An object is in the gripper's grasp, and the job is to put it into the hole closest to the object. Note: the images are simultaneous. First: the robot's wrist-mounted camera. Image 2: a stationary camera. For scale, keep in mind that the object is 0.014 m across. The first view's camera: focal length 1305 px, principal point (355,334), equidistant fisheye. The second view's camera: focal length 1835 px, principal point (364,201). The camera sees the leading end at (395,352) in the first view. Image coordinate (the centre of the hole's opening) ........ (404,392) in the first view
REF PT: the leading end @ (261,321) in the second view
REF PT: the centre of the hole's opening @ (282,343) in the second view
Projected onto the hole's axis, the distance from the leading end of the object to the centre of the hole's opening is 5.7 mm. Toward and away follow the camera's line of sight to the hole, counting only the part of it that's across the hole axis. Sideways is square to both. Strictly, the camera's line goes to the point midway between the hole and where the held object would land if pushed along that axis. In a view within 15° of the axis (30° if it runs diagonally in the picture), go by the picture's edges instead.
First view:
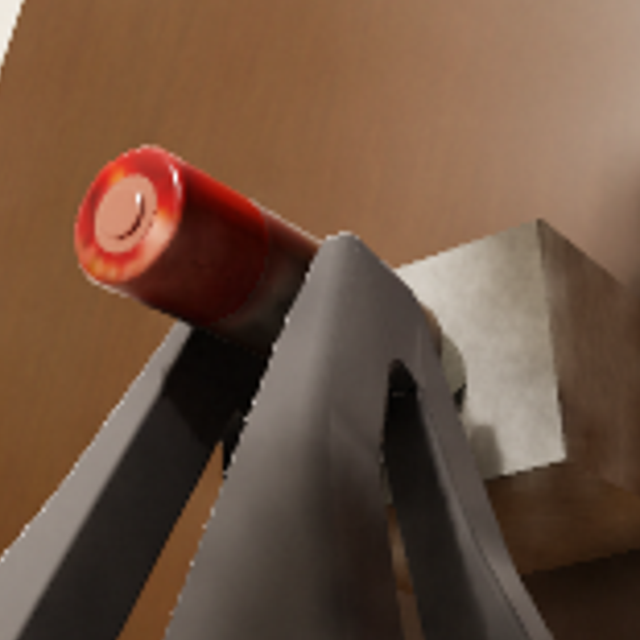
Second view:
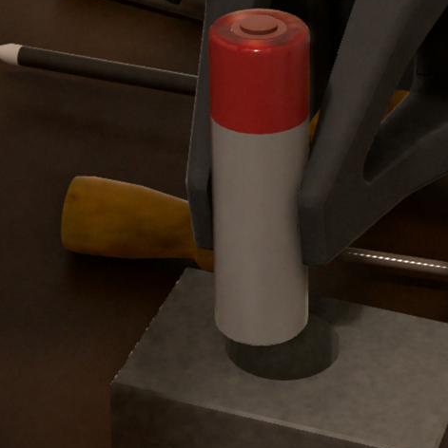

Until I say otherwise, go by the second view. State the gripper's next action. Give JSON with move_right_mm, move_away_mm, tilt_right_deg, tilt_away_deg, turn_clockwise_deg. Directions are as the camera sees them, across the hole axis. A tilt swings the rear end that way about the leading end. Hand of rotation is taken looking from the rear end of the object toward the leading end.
{"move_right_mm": 3.4, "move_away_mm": 2.0, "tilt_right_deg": 2, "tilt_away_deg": -4, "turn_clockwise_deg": 0}
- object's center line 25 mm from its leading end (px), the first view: (275,291)
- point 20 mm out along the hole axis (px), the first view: (308,344)
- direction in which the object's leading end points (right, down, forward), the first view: [0.54, 0.27, 0.80]
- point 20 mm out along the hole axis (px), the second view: (286,237)
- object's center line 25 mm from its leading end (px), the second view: (260,179)
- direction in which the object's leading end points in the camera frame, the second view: [-0.02, 0.87, 0.50]
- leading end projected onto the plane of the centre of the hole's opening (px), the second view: (260,350)
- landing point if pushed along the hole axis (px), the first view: (420,366)
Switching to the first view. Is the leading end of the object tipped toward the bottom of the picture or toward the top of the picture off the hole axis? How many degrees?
0.6° up
